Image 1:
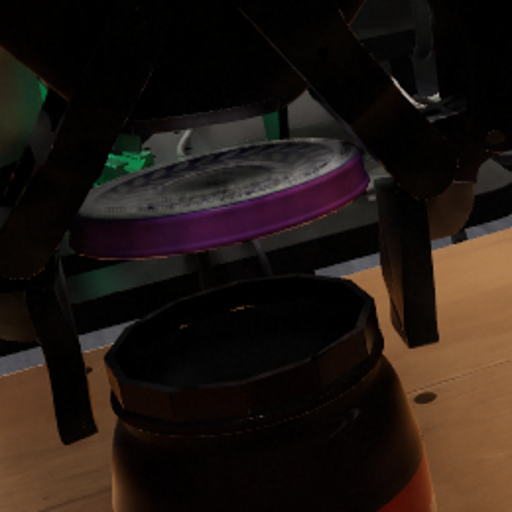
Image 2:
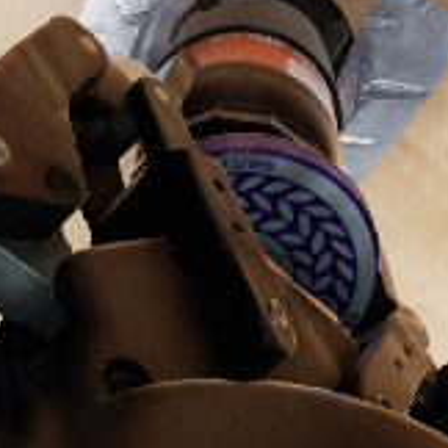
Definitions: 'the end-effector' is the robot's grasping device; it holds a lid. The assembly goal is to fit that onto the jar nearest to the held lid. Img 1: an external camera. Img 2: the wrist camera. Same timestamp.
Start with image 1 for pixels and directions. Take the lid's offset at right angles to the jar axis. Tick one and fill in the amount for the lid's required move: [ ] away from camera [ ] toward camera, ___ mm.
Toward camera, 5.3 mm
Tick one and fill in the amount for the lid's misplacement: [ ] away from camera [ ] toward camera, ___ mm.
Away from camera, 5.3 mm
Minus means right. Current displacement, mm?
-1.2 mm
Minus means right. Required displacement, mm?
1.2 mm
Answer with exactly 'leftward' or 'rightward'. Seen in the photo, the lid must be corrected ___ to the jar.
leftward
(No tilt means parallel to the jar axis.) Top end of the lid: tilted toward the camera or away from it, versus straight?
Away
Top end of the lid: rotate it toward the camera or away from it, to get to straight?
Toward
